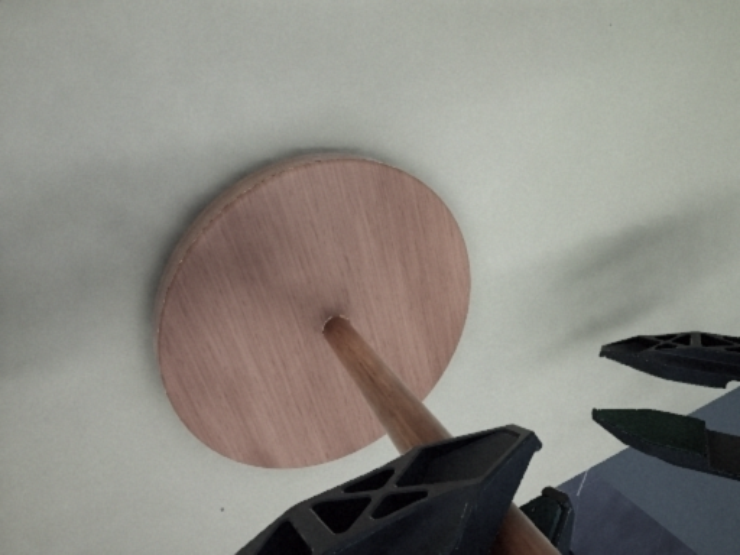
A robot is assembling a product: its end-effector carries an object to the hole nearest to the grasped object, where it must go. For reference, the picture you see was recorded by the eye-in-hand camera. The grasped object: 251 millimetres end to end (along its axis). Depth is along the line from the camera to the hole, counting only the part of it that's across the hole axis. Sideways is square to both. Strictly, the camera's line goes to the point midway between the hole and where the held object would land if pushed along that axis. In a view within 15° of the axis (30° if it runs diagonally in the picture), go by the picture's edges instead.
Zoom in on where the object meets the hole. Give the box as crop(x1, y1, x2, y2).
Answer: crop(260, 240, 410, 390)
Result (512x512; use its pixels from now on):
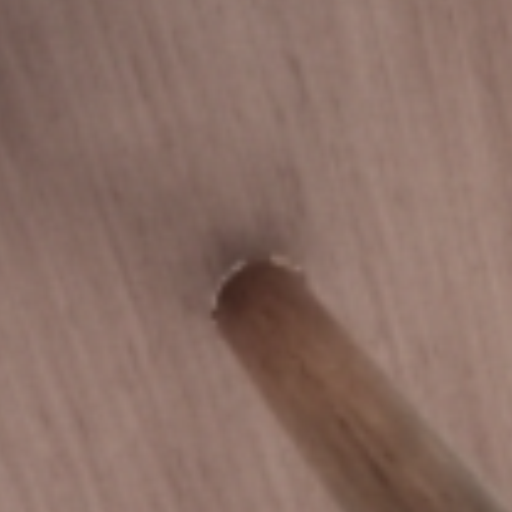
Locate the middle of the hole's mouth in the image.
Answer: [260, 301]
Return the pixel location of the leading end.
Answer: [260, 307]
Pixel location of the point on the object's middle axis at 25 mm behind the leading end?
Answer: [300, 360]
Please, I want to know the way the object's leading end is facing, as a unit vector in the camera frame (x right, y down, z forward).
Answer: [-0.24, -0.14, 0.96]
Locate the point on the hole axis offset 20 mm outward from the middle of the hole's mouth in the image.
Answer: [331, 374]
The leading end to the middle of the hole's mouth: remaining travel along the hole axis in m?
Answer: 0.003 m
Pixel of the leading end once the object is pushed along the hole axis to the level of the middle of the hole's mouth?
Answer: [248, 295]
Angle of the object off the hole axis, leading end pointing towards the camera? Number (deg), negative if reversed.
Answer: -20
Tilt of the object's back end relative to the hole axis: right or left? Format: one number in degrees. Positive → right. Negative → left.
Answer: -2
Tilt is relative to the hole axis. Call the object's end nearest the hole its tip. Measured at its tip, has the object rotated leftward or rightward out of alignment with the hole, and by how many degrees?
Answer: Rightward, 2°
